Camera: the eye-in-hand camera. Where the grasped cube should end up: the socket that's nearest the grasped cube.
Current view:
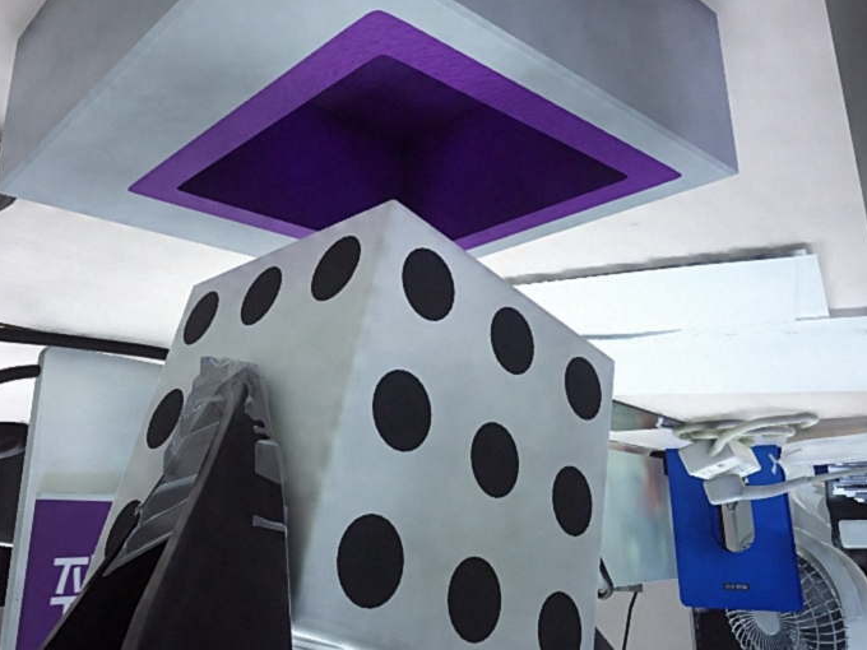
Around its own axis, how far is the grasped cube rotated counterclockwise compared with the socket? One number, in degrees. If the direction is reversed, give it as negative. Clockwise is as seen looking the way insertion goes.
-1
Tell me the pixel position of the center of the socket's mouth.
(398, 183)
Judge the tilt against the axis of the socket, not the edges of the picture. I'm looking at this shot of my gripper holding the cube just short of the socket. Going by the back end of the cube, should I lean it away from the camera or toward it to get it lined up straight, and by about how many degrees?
Away from the camera, 12°
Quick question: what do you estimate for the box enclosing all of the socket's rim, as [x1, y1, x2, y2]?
[173, 51, 631, 257]
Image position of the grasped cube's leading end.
(397, 319)
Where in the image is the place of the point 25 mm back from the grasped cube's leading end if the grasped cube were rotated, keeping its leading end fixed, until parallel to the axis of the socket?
(398, 458)
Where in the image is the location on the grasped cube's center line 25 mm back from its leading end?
(368, 449)
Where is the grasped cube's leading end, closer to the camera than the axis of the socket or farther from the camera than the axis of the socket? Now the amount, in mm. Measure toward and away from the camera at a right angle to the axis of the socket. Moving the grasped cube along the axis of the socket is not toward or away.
5.3 mm farther
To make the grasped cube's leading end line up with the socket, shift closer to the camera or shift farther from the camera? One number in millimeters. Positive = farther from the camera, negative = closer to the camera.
-5.3
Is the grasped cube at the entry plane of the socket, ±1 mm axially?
No
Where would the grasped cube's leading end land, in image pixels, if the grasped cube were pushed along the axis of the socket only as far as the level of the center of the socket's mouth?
(397, 194)
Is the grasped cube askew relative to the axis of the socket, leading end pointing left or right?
Right
